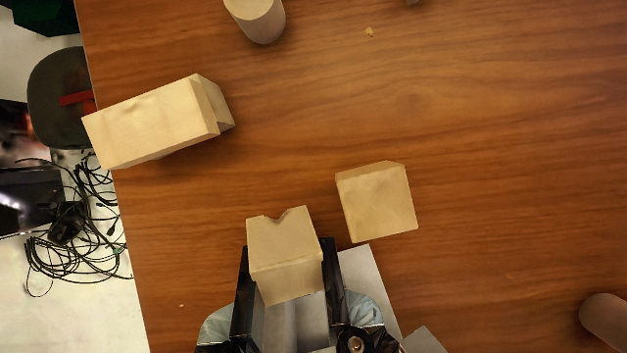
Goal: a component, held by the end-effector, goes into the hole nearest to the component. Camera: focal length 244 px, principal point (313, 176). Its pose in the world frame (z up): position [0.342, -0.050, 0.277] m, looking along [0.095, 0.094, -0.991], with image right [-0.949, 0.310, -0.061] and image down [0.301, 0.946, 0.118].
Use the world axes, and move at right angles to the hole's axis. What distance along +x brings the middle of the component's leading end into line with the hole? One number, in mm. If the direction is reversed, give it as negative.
-6.7

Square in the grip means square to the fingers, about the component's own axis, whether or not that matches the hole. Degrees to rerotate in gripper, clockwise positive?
+10°

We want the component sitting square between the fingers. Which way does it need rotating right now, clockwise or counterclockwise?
It needs rotating clockwise, by 10°.

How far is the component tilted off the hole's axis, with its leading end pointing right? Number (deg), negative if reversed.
-14

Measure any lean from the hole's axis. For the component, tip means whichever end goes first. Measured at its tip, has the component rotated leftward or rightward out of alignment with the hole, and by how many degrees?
Leftward, 14°

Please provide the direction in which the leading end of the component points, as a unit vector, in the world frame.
[0.24, 0.82, -0.52]

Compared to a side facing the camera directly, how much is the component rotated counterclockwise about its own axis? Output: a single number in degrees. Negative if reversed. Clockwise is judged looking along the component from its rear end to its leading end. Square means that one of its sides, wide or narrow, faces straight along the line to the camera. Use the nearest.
0

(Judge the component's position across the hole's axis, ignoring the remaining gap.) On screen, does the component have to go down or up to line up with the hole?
Down

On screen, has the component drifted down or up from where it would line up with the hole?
Up

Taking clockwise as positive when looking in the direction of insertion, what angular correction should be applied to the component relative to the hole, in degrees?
8°

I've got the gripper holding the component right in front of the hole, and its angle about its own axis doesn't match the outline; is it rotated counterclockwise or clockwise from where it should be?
It's rotated 8° counterclockwise from where it should be.

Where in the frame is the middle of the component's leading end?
(289, 271)

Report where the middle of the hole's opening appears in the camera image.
(316, 309)

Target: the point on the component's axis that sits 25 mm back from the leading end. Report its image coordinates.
(282, 240)

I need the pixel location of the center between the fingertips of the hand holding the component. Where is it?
(291, 251)

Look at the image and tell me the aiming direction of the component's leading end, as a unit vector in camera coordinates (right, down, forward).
[0.06, 0.79, 0.61]

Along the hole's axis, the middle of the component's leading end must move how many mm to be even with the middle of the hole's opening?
20.9 mm

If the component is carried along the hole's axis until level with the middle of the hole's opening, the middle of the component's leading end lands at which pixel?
(302, 289)

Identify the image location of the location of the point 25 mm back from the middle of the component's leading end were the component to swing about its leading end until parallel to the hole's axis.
(269, 243)
